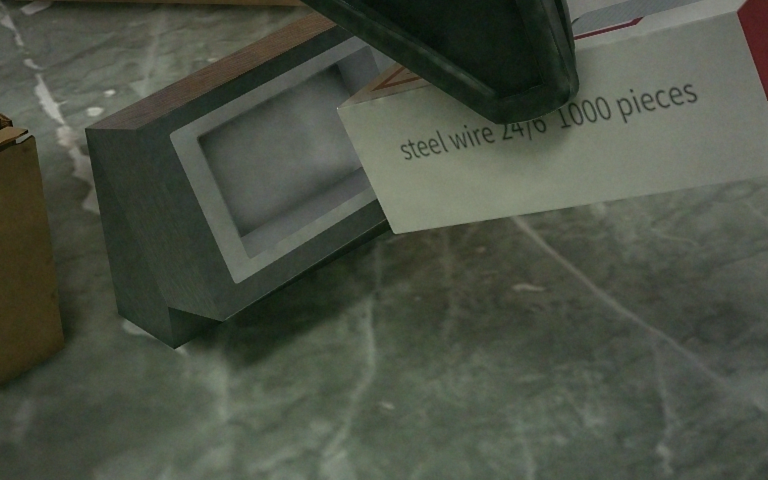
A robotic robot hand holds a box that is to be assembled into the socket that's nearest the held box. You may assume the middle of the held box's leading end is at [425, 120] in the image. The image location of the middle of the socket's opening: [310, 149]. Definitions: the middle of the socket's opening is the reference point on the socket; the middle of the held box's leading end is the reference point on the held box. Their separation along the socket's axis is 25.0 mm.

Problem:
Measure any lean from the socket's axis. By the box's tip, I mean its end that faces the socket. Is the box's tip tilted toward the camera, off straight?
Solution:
Yes.
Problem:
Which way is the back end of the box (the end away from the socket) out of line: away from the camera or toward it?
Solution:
Away from the camera
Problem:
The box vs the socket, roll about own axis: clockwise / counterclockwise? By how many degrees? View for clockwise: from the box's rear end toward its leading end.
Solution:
Counterclockwise, 2.0°
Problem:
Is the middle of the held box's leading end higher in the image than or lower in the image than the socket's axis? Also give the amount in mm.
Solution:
Higher, 5.6 mm
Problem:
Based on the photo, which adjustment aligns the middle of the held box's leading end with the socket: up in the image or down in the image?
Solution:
Down
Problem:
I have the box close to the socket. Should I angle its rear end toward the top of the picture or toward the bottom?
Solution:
Bottom
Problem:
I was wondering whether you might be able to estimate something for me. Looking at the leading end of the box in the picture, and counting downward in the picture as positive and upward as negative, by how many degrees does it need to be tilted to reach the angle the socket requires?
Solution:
-10.5°
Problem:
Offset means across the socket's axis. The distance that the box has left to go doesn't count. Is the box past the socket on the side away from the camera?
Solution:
Yes
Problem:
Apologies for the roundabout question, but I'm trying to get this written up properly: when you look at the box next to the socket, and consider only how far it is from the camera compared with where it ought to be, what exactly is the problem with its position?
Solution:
It's too far from the camera
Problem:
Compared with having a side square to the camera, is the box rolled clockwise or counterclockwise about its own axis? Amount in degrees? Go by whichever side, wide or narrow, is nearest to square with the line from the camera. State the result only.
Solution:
Counterclockwise, 18.2°
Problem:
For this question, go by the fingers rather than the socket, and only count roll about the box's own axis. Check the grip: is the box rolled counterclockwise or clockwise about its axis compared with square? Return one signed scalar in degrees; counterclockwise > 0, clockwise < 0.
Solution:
4.9
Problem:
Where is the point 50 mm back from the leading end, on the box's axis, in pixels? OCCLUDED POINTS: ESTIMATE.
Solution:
[693, 60]
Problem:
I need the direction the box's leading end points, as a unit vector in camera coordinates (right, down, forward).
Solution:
[-0.75, 0.11, 0.66]
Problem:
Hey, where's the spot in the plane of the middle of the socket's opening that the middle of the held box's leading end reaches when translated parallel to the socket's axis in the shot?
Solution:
[344, 119]
